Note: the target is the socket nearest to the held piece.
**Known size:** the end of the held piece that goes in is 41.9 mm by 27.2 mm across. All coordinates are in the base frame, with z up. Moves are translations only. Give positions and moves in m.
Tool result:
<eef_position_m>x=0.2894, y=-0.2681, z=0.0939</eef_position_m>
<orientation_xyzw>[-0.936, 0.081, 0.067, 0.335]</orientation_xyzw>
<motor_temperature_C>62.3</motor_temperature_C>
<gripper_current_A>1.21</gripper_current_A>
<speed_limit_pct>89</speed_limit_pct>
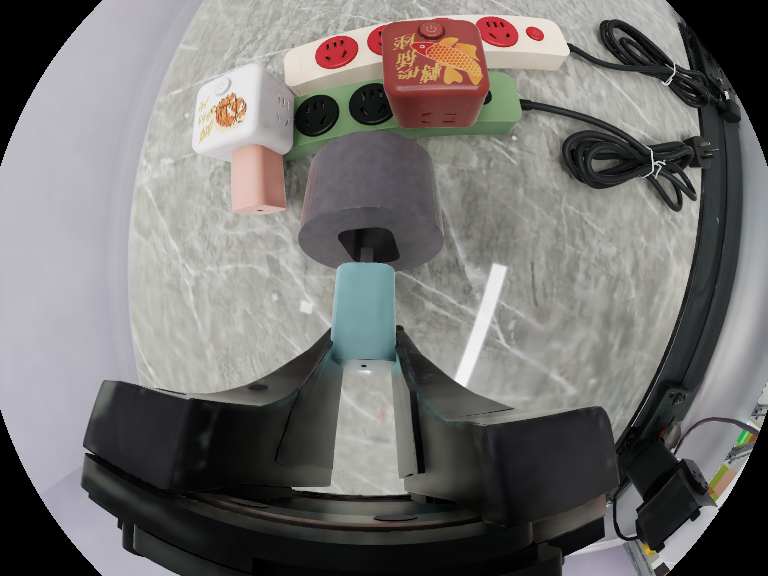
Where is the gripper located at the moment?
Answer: x=0.2894, y=-0.2681, z=0.0939
